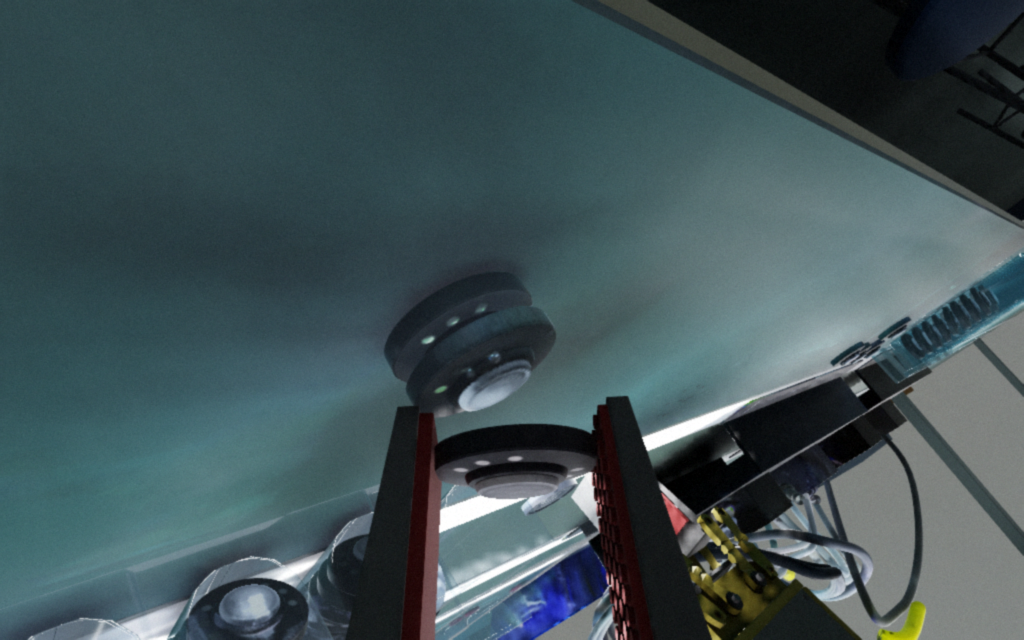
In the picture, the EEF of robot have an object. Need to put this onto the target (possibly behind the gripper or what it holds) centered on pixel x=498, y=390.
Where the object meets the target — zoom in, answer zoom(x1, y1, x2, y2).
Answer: zoom(390, 340, 630, 580)
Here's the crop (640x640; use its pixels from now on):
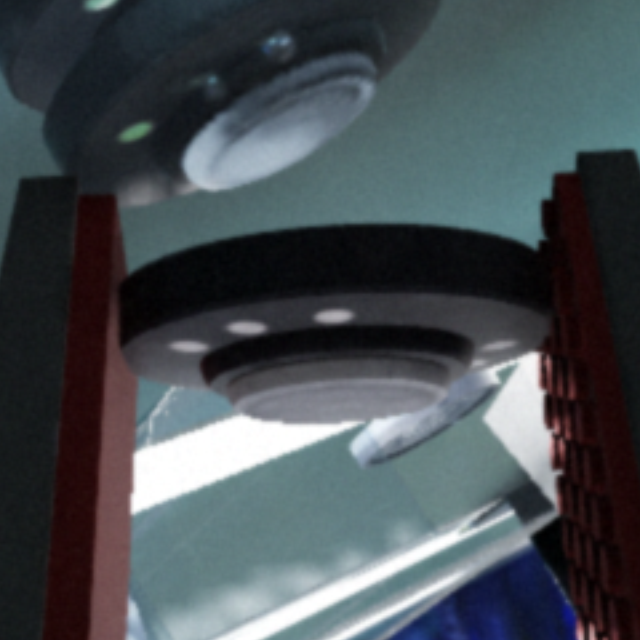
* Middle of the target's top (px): (289, 134)
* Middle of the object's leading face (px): (332, 285)
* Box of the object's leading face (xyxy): [113, 221, 550, 337]
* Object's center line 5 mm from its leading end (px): (336, 345)
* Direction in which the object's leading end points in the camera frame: [-0.06, -0.90, 0.42]
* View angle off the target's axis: 72 deg
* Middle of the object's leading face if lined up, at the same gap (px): (360, 255)
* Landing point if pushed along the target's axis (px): (263, 166)
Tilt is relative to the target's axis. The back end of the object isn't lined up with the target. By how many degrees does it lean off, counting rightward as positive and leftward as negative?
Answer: -26°
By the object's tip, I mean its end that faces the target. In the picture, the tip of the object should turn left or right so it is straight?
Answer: left
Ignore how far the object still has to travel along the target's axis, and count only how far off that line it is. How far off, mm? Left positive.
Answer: 3 mm
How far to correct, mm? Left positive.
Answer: -3 mm
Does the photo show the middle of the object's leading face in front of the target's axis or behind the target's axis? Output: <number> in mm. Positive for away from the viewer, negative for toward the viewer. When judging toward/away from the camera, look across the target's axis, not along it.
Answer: +4
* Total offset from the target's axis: 5 mm
